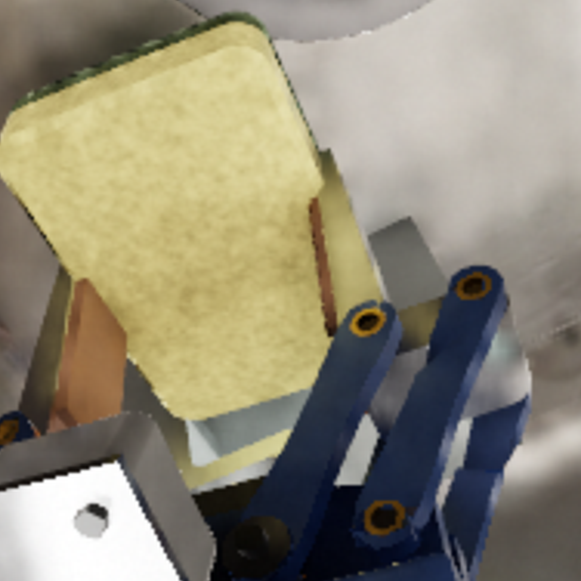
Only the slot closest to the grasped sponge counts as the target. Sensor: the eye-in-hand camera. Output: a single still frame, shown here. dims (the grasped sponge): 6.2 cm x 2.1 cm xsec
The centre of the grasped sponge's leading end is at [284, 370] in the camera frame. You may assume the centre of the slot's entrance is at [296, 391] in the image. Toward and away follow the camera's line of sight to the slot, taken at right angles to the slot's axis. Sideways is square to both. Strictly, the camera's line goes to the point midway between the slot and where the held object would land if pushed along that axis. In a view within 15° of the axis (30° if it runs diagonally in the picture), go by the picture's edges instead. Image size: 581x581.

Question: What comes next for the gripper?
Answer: Tilt the grasped sponge's rear end 4° further from the camera, pivoting on its leading end. Twist it 8° anticlockwise, as seen from its rear end. Move the grasped sponge 6 mm nearer to the camera. Then push it straight in.
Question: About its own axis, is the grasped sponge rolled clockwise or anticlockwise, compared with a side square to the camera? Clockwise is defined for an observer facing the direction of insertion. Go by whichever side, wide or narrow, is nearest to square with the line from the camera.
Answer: clockwise
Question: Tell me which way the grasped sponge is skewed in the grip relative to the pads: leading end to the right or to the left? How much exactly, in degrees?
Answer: 0°
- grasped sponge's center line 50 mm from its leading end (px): [206, 235]
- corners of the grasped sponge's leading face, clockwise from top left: [189, 372], [380, 311], [391, 365], [188, 427]
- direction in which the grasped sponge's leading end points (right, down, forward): [0.34, 0.74, 0.57]
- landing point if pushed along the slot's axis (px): [289, 378]
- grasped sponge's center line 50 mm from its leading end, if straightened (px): [200, 230]
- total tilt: 4°
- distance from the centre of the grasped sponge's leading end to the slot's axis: 6 mm
